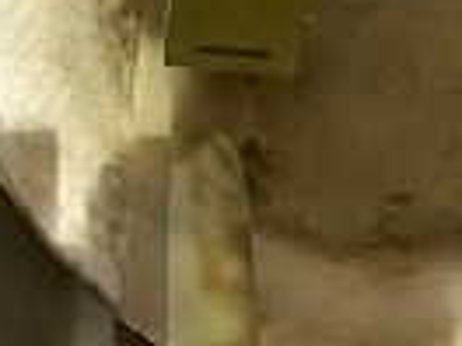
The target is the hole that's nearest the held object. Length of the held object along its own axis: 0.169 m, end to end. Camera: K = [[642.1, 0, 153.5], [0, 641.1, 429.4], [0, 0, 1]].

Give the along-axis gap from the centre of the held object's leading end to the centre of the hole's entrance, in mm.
23.8
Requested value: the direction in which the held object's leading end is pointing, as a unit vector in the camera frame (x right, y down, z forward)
[0.03, -0.91, 0.41]
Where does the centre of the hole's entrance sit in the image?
(233, 52)
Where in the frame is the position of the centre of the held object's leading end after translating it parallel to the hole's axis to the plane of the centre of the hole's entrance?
(207, 60)
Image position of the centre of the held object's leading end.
(207, 128)
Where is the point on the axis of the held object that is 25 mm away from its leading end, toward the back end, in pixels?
(208, 211)
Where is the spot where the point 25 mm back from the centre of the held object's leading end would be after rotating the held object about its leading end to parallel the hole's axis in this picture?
(207, 210)
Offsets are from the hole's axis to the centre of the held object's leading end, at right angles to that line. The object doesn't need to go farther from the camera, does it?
No, it doesn't.
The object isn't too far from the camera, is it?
Yes, it is.
